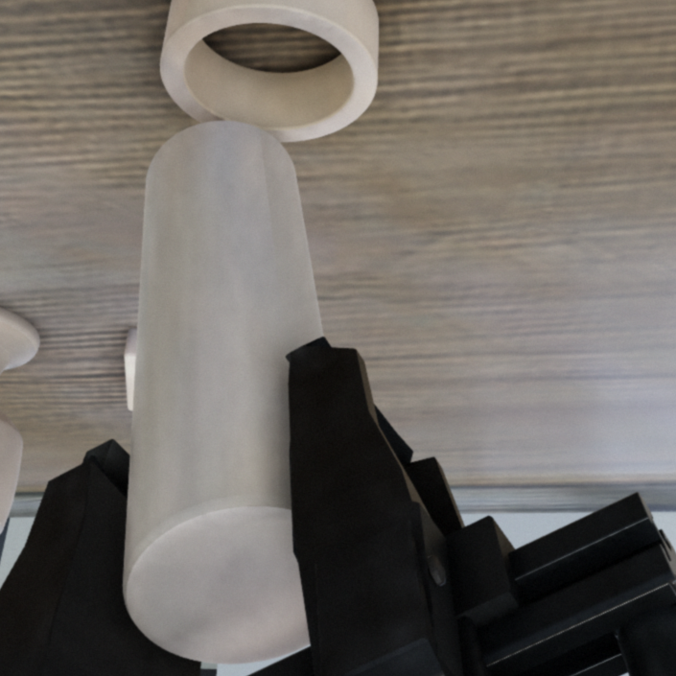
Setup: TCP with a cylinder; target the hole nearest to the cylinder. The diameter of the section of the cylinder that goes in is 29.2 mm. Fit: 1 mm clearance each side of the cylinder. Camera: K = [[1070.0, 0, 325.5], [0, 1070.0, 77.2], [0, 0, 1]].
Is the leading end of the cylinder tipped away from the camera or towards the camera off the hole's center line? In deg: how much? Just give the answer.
25 deg away
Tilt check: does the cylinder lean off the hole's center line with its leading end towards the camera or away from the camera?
Away
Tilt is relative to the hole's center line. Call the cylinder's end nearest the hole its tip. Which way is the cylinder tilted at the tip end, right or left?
Left
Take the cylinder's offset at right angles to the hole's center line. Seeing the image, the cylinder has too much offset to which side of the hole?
The left
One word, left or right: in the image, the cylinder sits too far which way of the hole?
left
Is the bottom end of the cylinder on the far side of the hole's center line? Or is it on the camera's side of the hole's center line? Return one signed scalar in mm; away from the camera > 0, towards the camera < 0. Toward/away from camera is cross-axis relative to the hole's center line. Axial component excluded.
+20.2
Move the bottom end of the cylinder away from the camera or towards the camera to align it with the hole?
Towards
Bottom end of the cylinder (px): (221, 184)
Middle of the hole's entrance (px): (268, 81)
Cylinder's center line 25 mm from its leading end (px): (225, 263)
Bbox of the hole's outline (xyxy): [184, 24, 352, 130]
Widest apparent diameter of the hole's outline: 169 px
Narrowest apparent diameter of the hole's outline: 105 px
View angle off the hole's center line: 52 deg
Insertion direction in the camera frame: [0.05, -0.78, 0.63]
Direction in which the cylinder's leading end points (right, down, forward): [-0.12, -0.46, 0.88]
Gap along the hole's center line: 10.9 mm
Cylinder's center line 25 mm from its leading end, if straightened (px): (206, 301)
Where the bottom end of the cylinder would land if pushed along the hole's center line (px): (227, 139)
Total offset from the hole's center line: 21.2 mm
